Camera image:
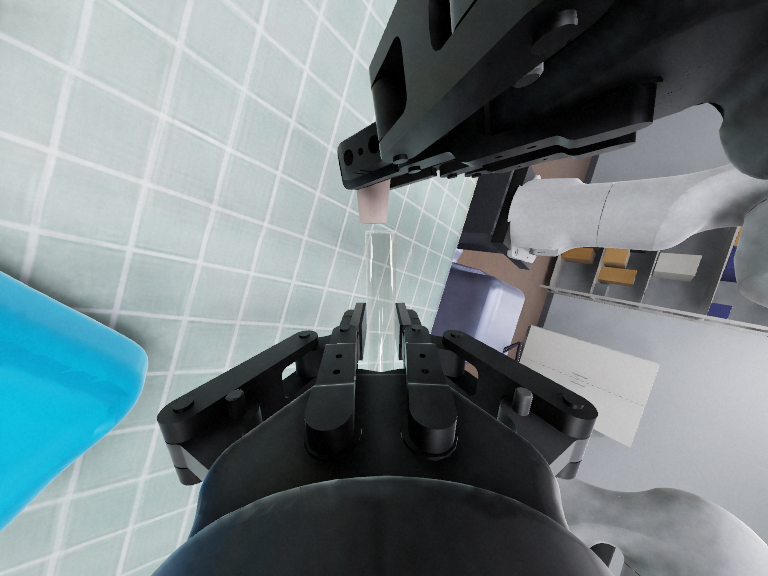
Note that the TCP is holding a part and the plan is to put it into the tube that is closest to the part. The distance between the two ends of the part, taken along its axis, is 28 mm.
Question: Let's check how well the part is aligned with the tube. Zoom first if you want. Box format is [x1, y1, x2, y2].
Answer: [330, 160, 430, 260]
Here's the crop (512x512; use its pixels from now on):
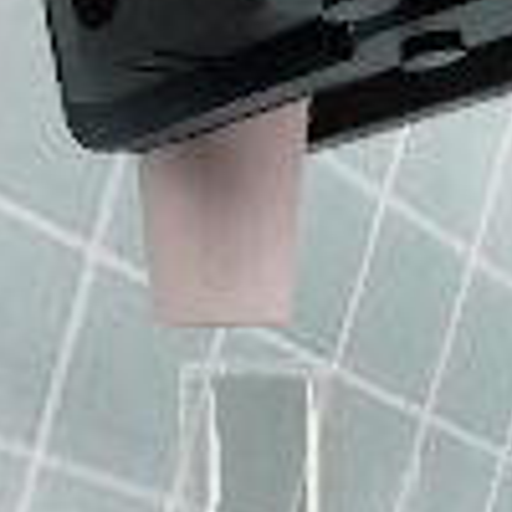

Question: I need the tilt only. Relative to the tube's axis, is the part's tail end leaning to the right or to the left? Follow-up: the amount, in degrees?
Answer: 0°

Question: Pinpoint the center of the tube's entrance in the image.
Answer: (262, 364)

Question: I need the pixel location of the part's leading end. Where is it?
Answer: (220, 324)

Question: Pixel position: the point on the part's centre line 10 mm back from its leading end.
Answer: (220, 230)

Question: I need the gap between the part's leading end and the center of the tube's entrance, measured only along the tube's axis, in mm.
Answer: 4.5

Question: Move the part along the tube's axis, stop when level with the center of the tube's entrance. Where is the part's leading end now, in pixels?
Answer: (221, 365)
